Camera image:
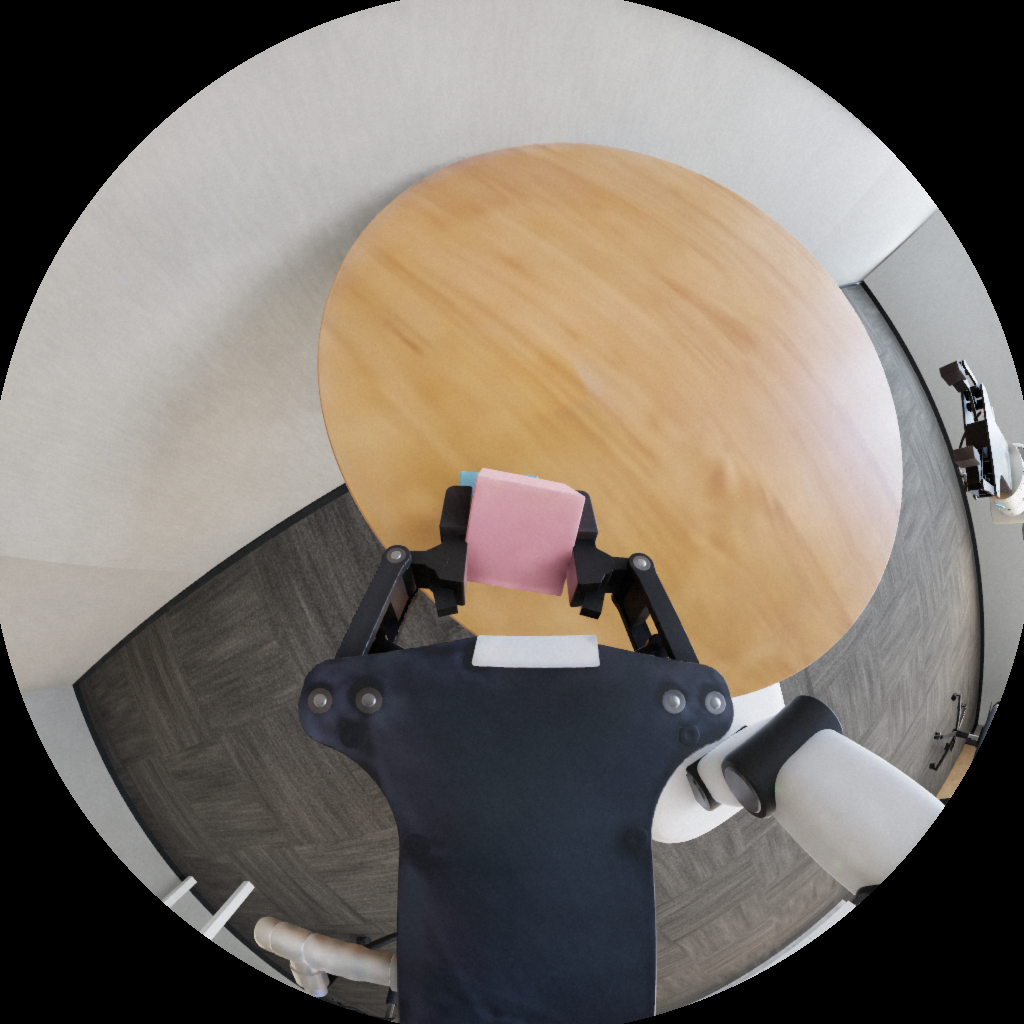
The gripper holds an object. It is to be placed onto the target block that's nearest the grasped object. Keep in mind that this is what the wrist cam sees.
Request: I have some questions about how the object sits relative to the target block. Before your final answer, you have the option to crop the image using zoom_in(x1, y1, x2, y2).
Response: zoom_in(380, 410, 610, 640)
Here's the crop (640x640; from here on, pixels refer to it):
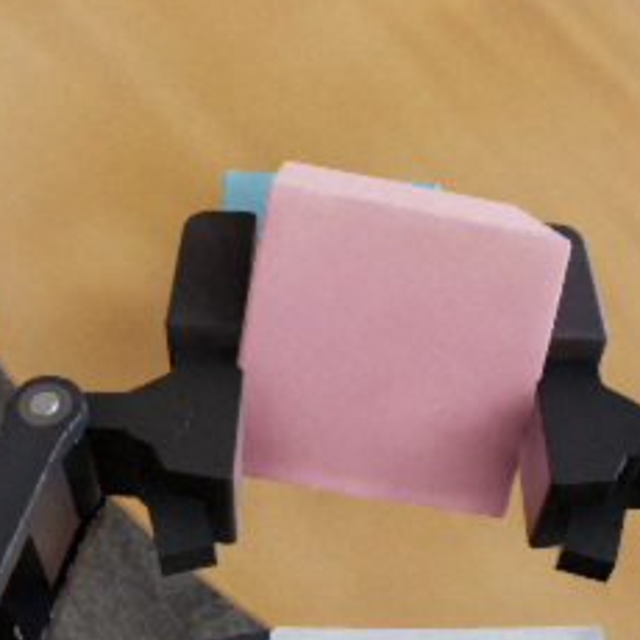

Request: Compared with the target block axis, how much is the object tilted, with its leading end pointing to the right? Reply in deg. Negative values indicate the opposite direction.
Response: 0

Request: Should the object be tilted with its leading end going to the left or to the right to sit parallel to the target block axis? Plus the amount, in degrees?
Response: 0°

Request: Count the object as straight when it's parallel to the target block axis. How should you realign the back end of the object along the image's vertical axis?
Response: Tilt it up

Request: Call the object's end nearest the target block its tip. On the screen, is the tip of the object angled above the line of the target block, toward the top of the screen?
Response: Yes

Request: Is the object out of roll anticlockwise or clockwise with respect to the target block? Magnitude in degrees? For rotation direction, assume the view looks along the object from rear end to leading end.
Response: clockwise, 7°

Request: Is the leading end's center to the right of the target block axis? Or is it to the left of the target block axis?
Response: right

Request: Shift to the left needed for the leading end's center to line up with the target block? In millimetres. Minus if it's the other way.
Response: 6.7

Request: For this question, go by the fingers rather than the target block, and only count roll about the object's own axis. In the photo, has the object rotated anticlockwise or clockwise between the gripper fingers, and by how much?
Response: It has rotated 8° clockwise between the fingers.

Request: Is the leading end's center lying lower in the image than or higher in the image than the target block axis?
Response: lower

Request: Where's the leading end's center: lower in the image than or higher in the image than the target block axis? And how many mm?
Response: lower, 3.0 mm

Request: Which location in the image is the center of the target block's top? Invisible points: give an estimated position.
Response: (324, 283)

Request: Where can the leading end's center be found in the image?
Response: (377, 297)

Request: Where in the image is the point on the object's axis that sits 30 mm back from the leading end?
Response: (393, 360)

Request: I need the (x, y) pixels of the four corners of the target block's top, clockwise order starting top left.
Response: (221, 168), (441, 180), (431, 402), (204, 389)

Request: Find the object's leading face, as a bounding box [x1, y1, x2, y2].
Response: [241, 159, 517, 427]

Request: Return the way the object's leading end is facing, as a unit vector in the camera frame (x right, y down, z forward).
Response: [-0.04, -0.19, 0.98]

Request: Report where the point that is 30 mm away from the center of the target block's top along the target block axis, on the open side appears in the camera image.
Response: (325, 237)

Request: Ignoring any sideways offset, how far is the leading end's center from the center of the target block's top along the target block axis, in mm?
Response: Can't tell exactly from nearly end-on: about 2 to 17 mm. A side view would settle it.

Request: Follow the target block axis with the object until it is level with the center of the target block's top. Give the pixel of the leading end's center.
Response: (374, 305)

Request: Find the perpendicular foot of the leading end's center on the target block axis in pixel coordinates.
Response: (324, 274)

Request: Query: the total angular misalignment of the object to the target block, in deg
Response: 20°
